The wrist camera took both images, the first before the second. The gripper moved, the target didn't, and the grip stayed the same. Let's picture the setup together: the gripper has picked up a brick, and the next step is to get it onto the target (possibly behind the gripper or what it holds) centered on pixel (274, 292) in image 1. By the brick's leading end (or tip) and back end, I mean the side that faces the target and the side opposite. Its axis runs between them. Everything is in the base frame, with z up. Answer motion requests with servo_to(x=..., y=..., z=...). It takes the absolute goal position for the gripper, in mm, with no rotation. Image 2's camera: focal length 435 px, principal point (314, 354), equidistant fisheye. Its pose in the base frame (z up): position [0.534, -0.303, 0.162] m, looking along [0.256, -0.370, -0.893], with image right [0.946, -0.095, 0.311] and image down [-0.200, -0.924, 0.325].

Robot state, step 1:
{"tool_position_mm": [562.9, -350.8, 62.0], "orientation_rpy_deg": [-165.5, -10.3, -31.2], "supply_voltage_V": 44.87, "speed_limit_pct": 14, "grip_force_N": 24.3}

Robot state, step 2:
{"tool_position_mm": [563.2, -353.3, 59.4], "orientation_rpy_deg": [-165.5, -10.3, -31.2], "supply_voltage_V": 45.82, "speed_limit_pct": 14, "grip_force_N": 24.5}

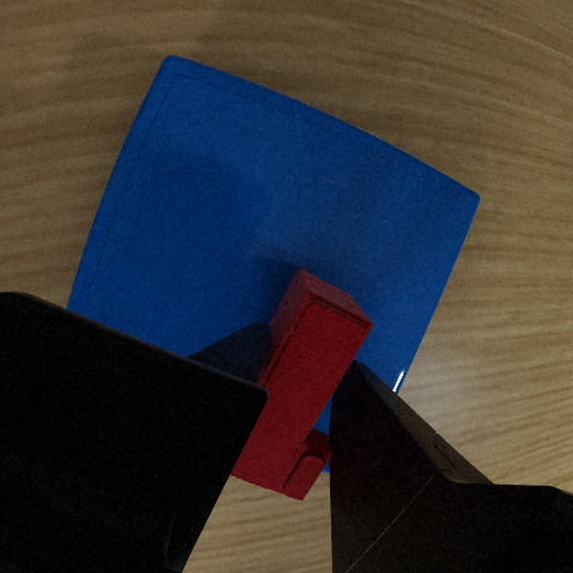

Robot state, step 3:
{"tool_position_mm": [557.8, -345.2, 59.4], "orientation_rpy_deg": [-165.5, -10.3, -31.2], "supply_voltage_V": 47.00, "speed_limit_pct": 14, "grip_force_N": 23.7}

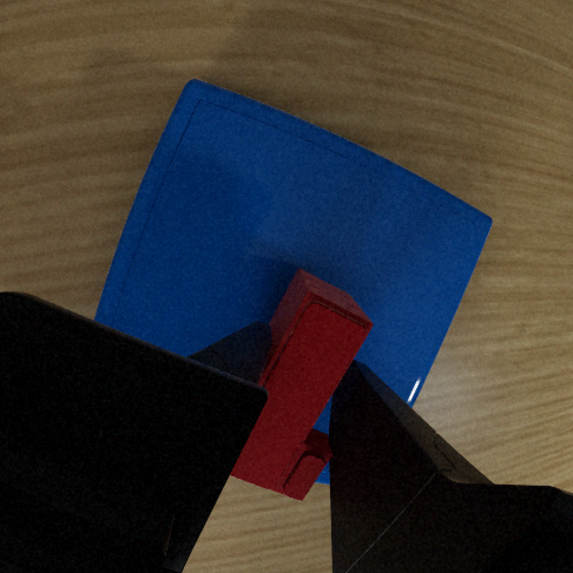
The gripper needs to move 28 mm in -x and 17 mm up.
servo_to(x=529.8, y=-345.2, z=76.4)

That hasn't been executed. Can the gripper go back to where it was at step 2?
servo_to(x=563.2, y=-353.3, z=59.4)
